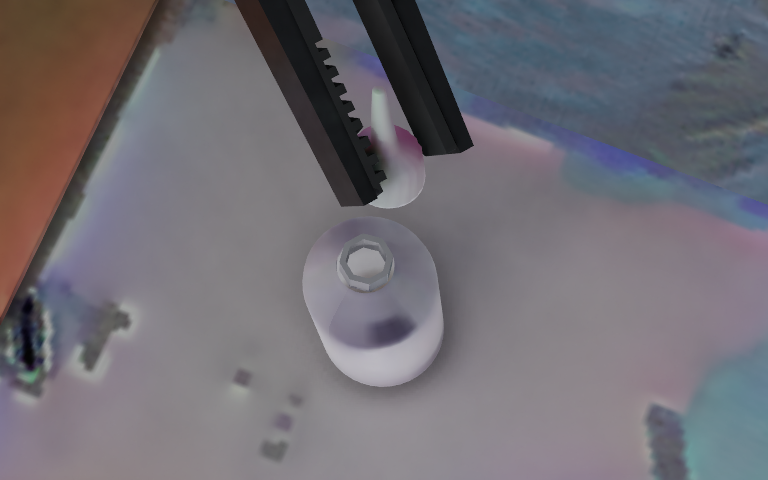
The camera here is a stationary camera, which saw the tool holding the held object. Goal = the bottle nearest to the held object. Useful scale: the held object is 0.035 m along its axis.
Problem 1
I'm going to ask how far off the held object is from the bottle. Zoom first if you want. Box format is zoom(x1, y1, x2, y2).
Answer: zoom(250, 10, 520, 280)
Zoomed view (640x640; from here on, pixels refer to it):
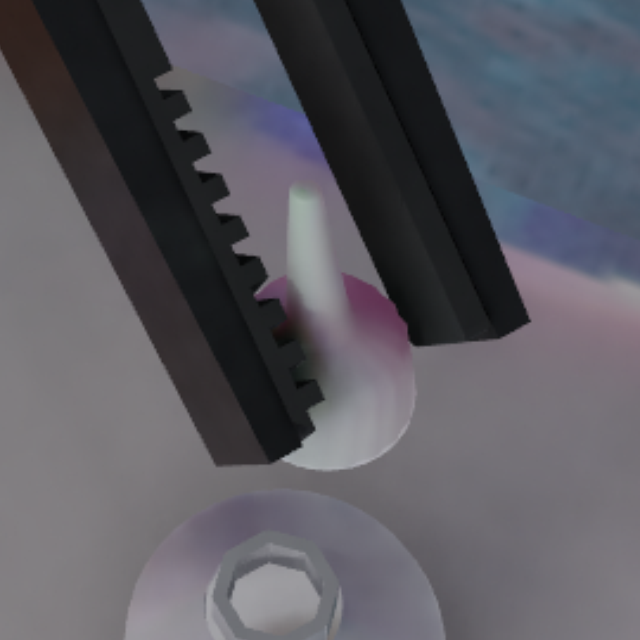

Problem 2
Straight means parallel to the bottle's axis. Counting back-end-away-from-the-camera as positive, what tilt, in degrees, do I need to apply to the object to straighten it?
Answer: -11 degrees

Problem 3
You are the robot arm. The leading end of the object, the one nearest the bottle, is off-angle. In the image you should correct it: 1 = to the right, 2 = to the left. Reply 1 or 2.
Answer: 2

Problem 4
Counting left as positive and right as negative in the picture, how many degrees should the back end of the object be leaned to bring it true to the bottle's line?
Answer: -4°

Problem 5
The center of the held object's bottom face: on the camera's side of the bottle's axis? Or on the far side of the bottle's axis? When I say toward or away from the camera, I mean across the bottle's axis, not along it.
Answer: far side

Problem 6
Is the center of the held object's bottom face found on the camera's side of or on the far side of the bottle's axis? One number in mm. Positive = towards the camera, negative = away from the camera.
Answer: -8
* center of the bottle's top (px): [275, 589]
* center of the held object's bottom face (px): [327, 399]
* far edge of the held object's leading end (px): [332, 323]
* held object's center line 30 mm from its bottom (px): [312, 219]
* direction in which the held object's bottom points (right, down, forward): [0.04, 0.49, 0.87]
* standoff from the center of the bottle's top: 34 mm
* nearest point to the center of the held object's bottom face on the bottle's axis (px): [280, 474]
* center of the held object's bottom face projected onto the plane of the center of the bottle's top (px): [319, 519]
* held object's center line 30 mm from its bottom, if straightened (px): [336, 277]
